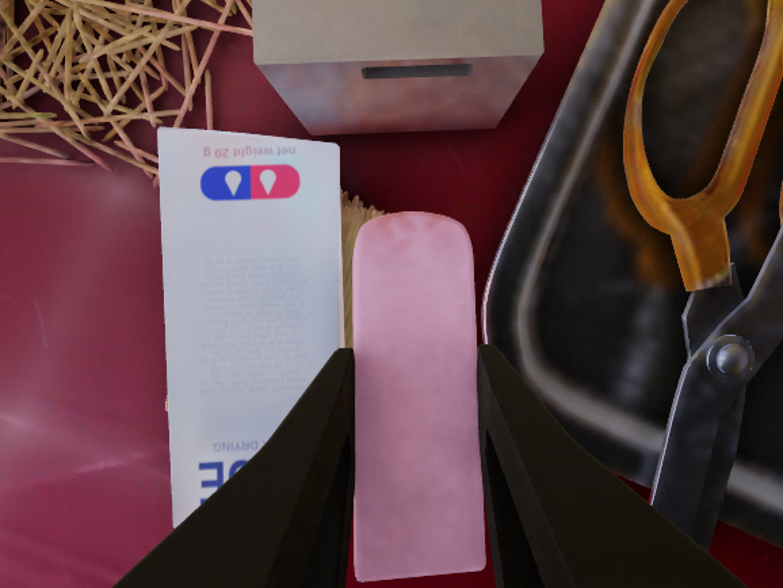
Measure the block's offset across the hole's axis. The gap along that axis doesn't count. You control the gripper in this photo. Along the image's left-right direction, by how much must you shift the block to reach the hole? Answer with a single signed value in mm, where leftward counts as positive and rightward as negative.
-2.6 mm
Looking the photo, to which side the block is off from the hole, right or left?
Left
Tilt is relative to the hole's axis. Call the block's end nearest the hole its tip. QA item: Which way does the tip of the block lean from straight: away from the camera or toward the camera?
The tip leans 6.4° away from the camera.
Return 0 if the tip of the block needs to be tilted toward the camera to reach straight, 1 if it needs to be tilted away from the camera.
0
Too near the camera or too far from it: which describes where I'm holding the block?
Too near the camera.
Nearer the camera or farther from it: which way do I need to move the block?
Farther from it.
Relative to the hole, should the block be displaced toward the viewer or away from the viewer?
Away from the viewer
